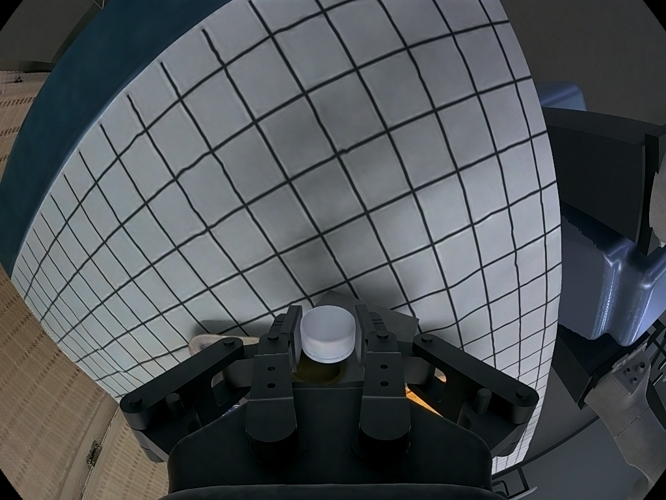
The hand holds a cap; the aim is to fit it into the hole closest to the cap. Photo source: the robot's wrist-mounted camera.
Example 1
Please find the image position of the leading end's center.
(328, 343)
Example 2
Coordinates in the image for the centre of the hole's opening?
(315, 361)
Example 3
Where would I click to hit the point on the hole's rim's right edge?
(342, 364)
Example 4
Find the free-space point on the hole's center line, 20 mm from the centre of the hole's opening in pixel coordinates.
(317, 339)
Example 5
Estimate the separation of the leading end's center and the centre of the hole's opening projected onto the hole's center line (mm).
16
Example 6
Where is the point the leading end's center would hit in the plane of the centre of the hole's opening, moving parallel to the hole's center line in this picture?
(325, 360)
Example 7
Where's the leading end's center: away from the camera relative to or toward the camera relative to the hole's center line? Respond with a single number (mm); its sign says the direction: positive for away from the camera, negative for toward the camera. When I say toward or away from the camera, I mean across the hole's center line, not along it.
2
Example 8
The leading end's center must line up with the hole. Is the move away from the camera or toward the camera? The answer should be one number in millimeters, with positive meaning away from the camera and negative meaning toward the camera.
-2
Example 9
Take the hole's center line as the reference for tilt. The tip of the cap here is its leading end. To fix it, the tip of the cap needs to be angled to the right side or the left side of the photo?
It needs to be angled to the left side.
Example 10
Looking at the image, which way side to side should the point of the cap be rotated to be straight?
Left
